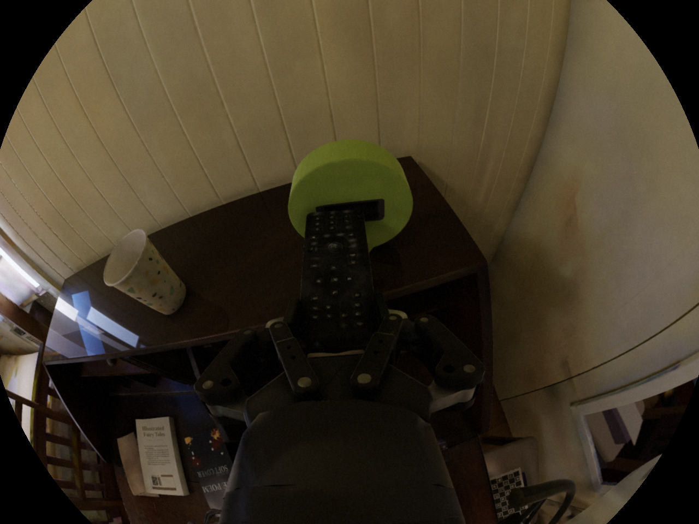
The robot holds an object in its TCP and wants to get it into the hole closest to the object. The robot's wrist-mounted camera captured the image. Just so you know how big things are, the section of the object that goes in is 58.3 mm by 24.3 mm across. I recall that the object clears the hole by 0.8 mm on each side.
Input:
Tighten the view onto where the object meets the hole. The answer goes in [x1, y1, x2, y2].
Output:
[180, 160, 410, 390]
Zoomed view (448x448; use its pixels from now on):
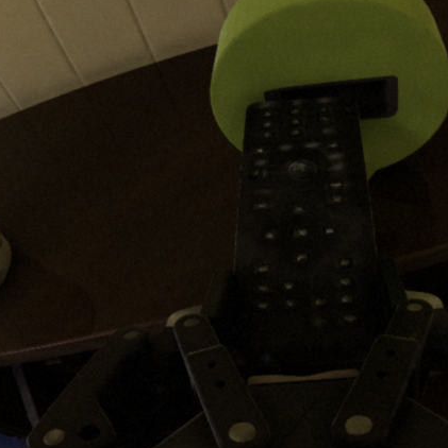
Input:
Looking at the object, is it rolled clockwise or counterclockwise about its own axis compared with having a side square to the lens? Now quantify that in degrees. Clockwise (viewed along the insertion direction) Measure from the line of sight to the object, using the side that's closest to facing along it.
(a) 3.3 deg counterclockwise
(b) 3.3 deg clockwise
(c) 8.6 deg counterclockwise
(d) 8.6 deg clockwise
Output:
a
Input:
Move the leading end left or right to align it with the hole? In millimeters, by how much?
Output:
17 mm right
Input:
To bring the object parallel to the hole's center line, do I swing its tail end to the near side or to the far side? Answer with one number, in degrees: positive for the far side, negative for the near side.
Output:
+1.1
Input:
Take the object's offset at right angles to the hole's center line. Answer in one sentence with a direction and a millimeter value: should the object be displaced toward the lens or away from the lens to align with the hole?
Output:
It should be displaced 3 mm toward the lens.
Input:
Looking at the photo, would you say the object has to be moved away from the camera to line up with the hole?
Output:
No
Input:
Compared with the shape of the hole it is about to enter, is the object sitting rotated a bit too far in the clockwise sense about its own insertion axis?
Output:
Yes
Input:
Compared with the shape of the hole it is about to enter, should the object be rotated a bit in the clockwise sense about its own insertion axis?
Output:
No
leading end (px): x=302, y=113
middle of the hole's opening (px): x=332, y=103
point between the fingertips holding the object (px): x=305, y=279
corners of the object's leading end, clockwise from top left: x=250, y=101, x=352, y=94, x=352, y=124, x=255, y=131
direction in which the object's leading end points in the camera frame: [-0.05, -0.80, 0.60]
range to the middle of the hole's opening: 26.9 cm
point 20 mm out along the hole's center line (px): x=334, y=129
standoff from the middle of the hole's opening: 4 mm
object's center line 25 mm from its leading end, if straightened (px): x=303, y=147
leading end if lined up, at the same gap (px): x=333, y=108
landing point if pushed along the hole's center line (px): x=302, y=107
